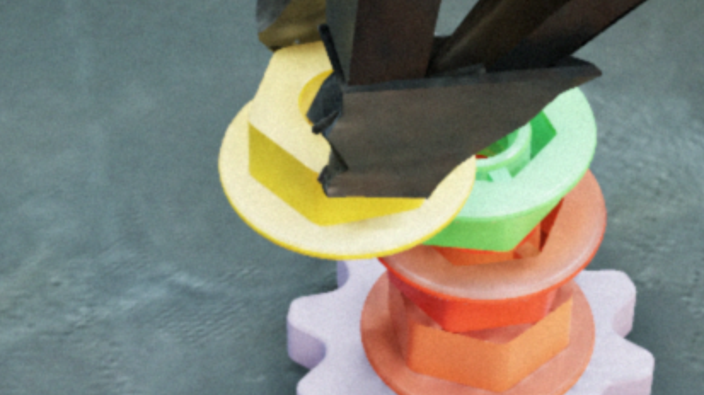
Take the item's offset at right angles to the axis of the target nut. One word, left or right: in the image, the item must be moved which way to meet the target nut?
right
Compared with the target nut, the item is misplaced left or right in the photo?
Left
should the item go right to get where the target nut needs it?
yes
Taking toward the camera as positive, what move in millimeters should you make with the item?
-12.9 mm
